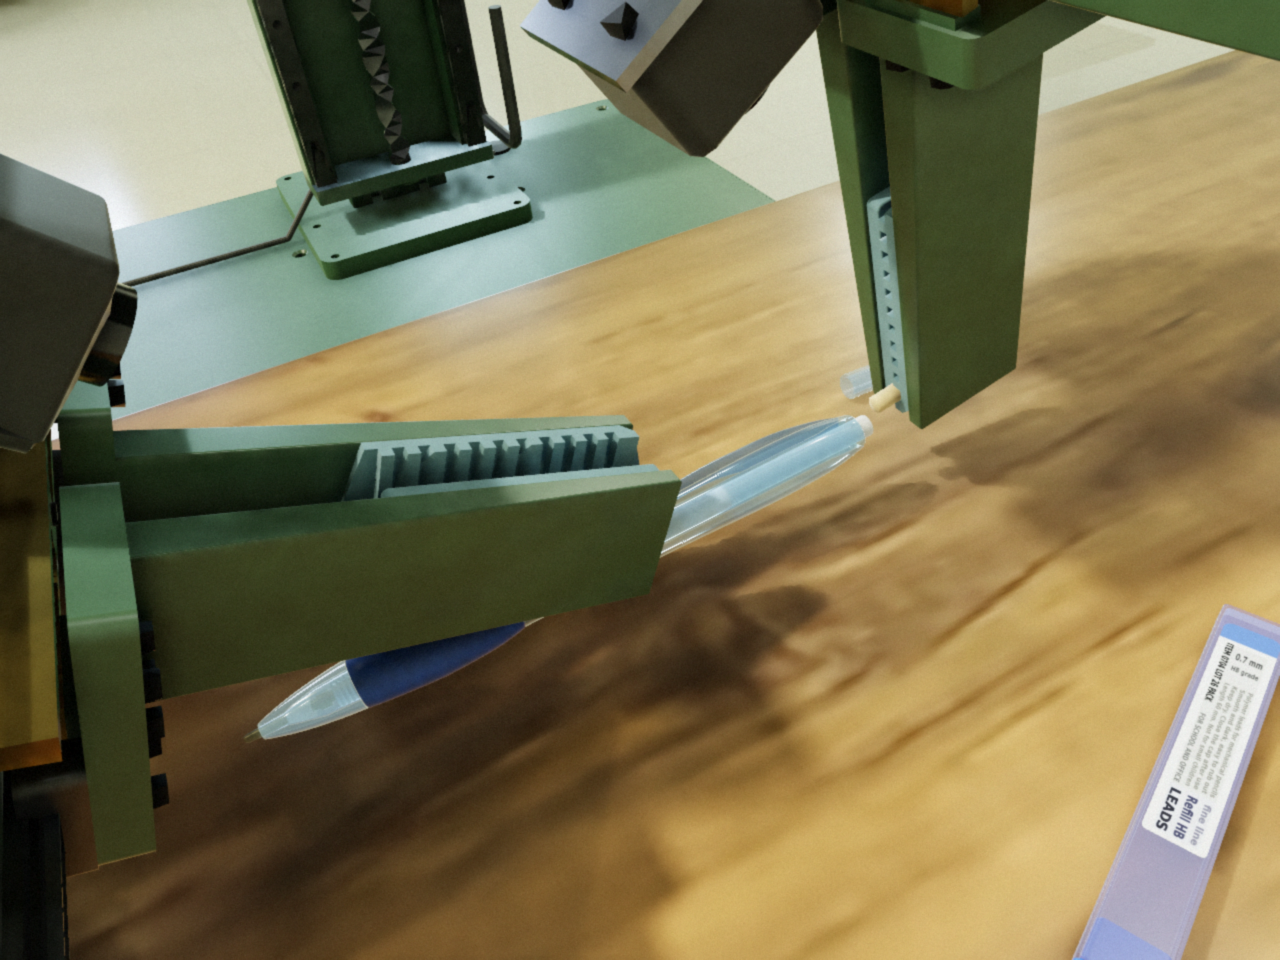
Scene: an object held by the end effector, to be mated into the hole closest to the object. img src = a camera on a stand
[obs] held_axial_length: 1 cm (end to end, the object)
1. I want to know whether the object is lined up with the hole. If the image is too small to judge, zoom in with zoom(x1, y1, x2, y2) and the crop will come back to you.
zoom(830, 370, 930, 470)
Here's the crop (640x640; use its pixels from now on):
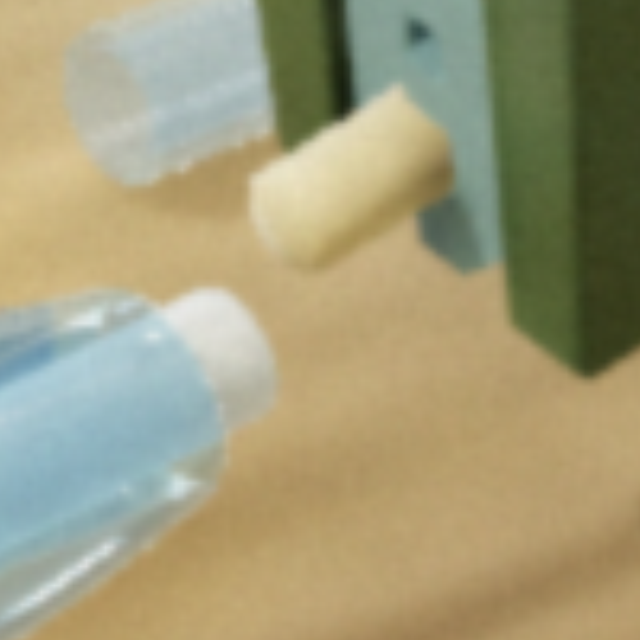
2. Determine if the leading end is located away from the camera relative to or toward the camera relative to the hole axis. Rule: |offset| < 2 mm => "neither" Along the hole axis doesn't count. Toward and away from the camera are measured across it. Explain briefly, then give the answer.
Leading end at (281, 228), hole at (235, 351)
Gap along the axis ≈ 2.9 mm
Pushed straight in, it lands at (202, 268)
Its miss has a component of 8.5 px toward the camera
Scale that way ≈ 15.61 px/mm
Offset = 8.5 / 15.61 = 0.5 mm
So: neither
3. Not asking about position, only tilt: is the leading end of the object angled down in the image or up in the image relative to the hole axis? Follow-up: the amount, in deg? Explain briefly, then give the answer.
Leading end at (281, 228)
10 mm back along its center line: (541, 65)
If it were straight, that would be at (547, 95)
The difference has a component of 28.7 px up in the image
At about 32.74 px/mm, that's 28.7 / 32.74 = 0.9 mm
Its back end leans asin(0.9 / 10) = 5° that way, so its leading end points down in the image
So: Down, 5 deg
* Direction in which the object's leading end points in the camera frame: [-0.84, 0.51, -0.18]
